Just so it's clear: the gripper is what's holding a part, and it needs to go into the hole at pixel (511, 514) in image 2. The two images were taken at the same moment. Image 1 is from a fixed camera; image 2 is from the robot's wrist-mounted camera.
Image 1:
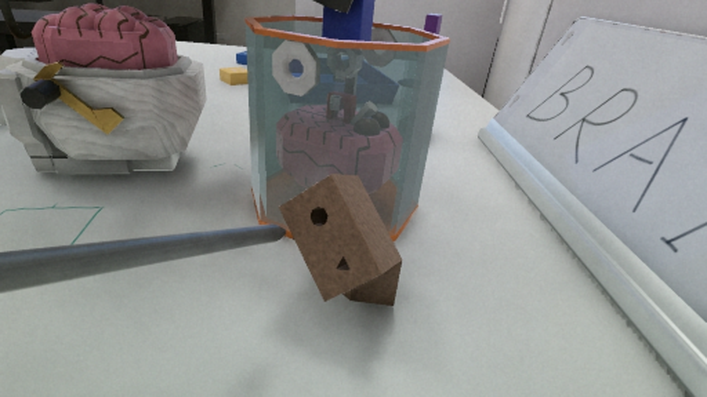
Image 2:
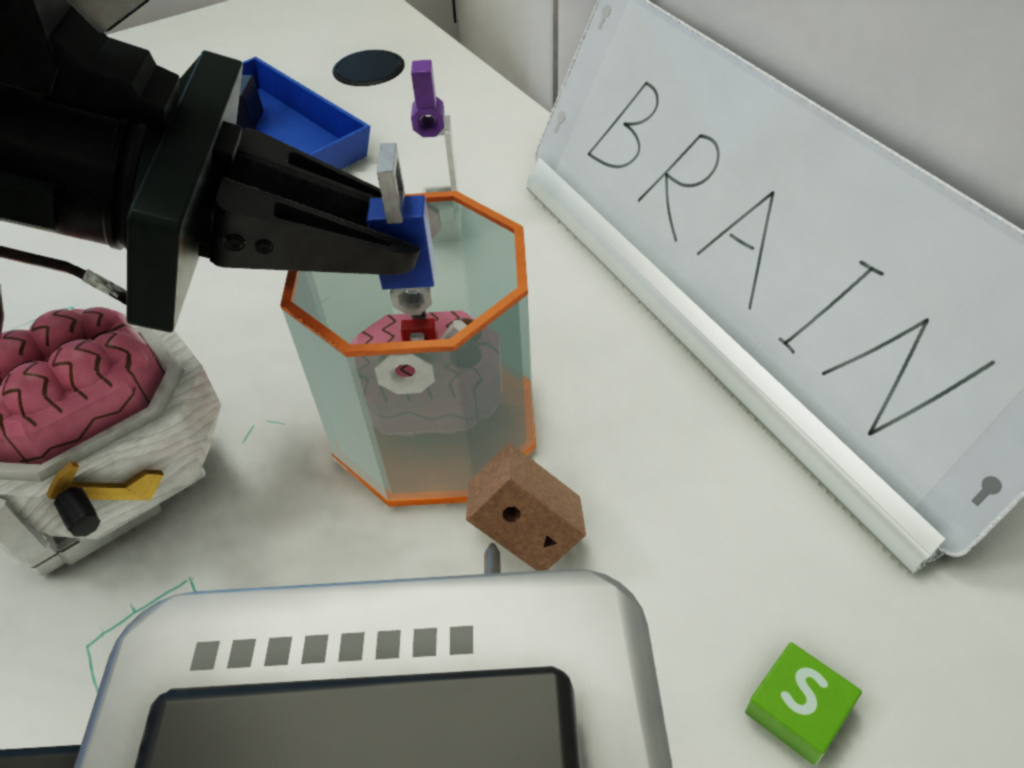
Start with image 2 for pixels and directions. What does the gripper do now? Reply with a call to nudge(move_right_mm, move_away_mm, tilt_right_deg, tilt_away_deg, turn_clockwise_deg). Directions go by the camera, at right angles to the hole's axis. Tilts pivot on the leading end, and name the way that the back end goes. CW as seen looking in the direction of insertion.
nudge(7.5, -8.0, -1, 2, 0)
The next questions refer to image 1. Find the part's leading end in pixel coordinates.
(284, 231)
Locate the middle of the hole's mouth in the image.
(318, 216)
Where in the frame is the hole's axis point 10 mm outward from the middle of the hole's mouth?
(306, 218)
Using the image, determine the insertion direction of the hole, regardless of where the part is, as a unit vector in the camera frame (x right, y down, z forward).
[0.37, -0.03, 0.93]
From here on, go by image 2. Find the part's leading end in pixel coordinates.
(492, 544)
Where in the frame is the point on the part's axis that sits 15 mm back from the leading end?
(492, 568)
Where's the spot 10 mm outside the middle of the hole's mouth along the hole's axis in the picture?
(511, 529)
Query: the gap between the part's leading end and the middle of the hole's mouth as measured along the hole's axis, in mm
8.6 mm
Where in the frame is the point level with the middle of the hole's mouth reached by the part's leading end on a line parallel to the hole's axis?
(492, 531)
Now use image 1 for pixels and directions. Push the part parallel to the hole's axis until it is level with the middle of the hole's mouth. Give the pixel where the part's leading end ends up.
(296, 229)
